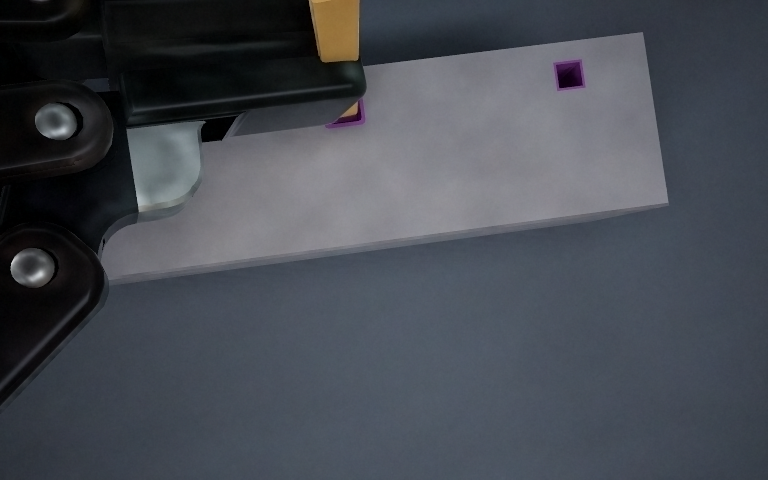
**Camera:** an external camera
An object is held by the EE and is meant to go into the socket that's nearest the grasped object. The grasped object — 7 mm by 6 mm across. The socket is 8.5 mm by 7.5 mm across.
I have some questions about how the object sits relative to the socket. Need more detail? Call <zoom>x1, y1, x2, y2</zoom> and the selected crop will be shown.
<zoom>270, 60, 370, 160</zoom>
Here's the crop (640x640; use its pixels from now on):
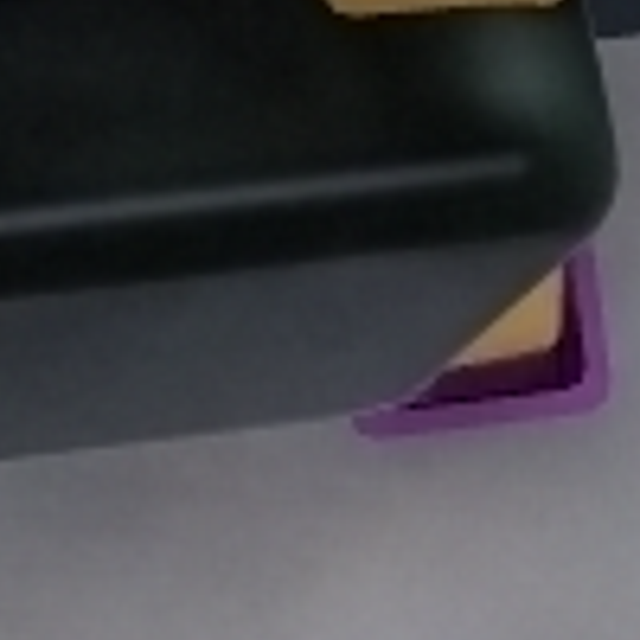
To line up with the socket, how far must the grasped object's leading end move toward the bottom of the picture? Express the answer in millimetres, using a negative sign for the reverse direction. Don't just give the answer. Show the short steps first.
Lower end at (453, 260), socket at (463, 277)
Gap along the axis ≈ 2.2 mm
Pushed straight in, it lands at (455, 277)
Its miss has a component of 0.7 px toward the top of the picture
Scale that way ≈ 29.22 px/mm
Offset = 0.7 / 29.22 = 0.0 mm
Answer: 0.0
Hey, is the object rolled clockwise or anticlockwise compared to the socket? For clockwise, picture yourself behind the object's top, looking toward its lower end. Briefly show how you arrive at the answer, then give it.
Across its lower end, its midline runs from (365, 278) to (541, 243)
Matched to the socket, that would run from (364, 271) to (543, 250)
So it's rolled about 5° anticlockwise
Answer: Anticlockwise
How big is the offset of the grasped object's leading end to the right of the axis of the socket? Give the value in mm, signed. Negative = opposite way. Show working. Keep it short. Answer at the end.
Lower end at (453, 260), socket at (463, 277)
Gap along the axis ≈ 2.2 mm
Pushed straight in, it lands at (455, 277)
Its miss has a component of 7.7 px to the left
Scale that way ≈ 29.54 px/mm
Offset = 7.7 / 29.54 = 0.3 mm
Answer: -0.3
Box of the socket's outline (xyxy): [337, 141, 589, 414]
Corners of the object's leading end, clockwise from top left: (343, 177), (519, 141), (563, 344), (387, 380)
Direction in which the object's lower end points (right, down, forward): [-0.04, 0.04, 1.00]
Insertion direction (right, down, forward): [-0.03, 0.04, 1.00]
